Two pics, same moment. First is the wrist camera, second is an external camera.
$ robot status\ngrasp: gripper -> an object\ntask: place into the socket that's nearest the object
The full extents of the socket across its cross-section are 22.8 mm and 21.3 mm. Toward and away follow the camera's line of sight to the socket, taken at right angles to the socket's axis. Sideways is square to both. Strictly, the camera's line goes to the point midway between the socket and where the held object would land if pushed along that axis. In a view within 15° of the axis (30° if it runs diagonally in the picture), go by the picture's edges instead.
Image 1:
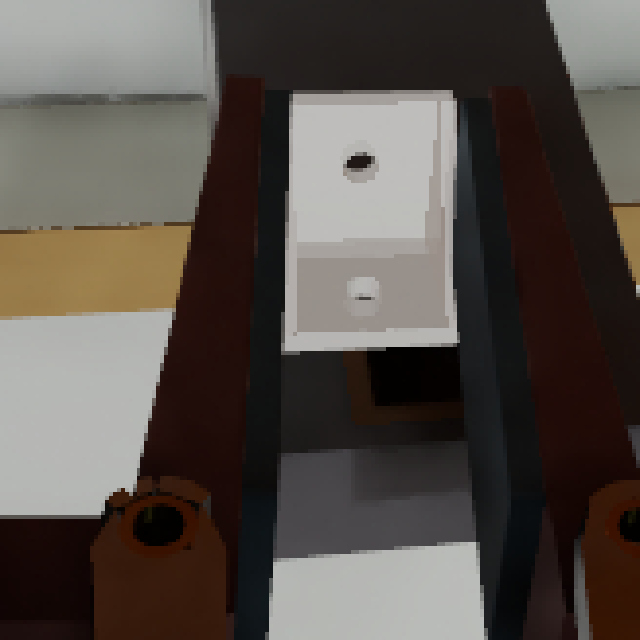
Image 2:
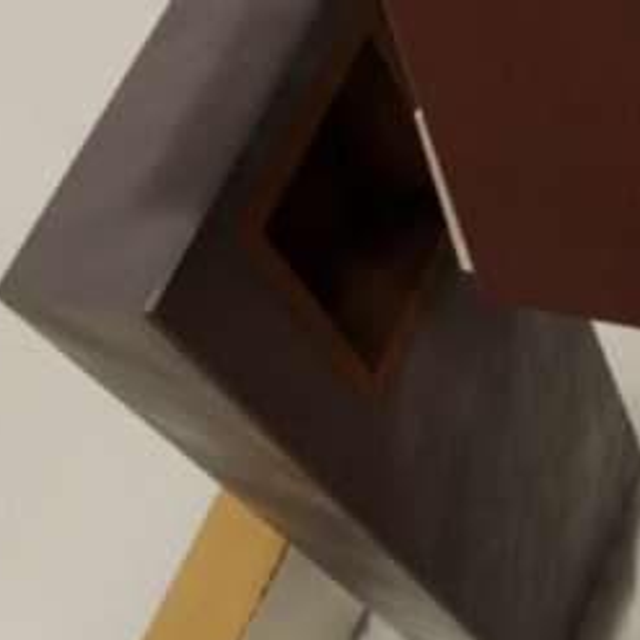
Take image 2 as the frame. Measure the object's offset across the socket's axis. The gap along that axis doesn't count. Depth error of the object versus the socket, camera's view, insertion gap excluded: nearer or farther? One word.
farther
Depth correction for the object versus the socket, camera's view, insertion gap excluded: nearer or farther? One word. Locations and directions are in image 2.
nearer
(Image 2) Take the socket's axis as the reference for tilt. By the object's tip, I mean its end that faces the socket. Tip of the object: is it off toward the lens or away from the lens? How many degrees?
Toward the lens, 7°
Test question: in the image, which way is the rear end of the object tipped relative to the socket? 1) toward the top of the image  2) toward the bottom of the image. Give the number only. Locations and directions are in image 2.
2
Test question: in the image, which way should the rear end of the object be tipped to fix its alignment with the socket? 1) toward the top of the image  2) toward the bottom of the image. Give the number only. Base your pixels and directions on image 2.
1
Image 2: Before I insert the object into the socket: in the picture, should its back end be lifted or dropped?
Lifted
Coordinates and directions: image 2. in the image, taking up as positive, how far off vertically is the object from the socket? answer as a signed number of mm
+9.0 mm
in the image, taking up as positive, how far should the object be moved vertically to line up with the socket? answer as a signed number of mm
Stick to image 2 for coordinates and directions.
-9.0 mm
